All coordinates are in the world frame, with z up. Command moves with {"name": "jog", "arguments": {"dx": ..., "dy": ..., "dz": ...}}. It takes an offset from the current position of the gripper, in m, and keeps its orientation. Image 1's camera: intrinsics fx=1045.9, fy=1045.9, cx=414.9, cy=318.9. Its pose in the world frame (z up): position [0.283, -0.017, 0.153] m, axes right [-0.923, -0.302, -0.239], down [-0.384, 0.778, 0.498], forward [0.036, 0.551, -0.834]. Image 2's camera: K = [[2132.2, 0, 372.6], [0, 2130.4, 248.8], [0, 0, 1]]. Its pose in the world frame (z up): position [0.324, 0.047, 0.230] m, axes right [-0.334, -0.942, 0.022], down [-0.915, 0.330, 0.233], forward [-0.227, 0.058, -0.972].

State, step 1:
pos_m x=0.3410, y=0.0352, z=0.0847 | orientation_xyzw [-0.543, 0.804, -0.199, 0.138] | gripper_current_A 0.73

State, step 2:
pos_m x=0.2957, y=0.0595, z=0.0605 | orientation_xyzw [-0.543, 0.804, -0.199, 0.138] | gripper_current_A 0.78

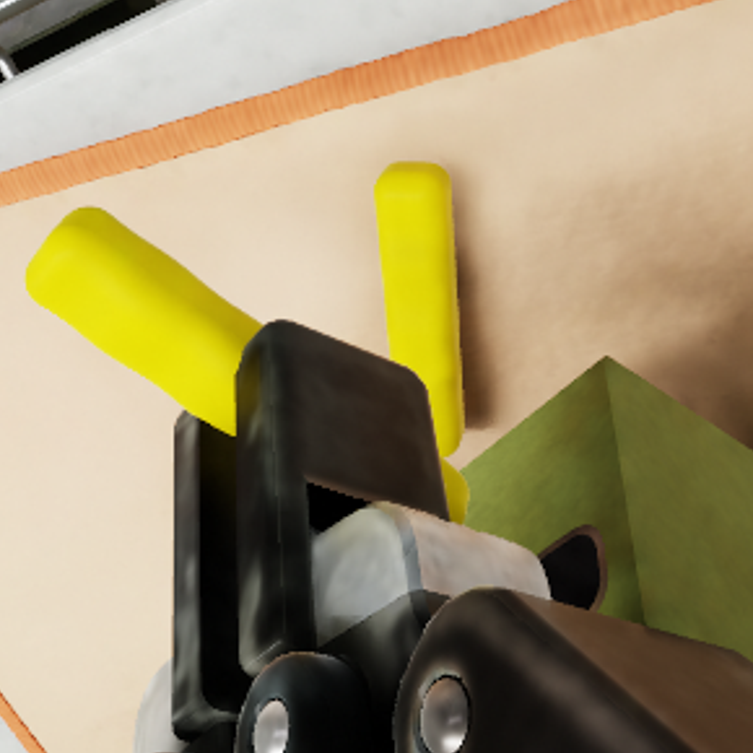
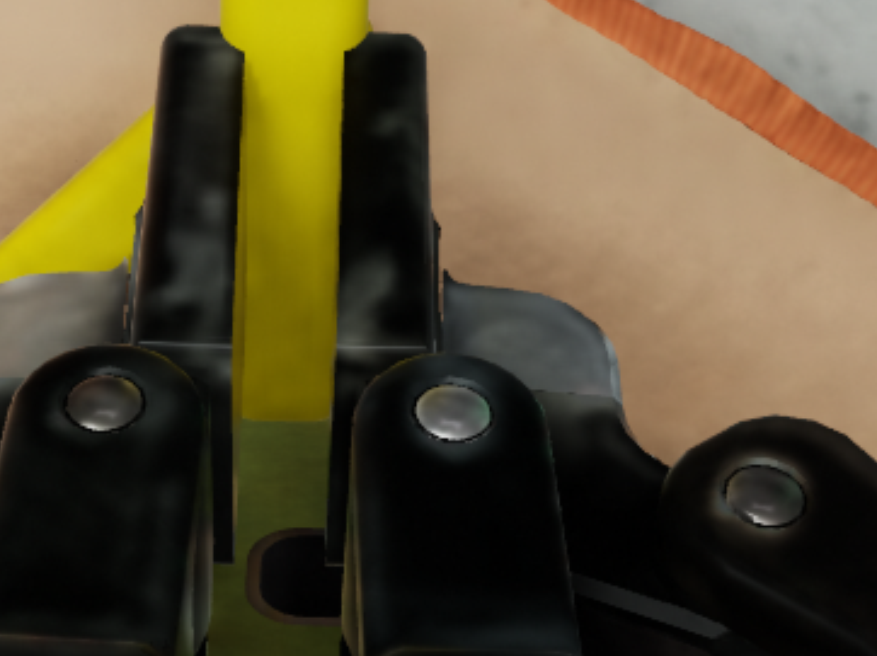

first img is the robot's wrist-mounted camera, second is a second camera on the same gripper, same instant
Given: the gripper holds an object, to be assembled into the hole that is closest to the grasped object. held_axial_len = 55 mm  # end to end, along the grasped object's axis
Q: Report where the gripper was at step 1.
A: x=0.3410, y=0.0352, z=0.0847

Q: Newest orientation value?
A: [-0.543, 0.804, -0.199, 0.138]

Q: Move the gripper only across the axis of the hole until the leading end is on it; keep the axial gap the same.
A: {"name": "jog", "arguments": {"dx": -0.0026, "dy": -0.0036, "dz": 0.0040}}
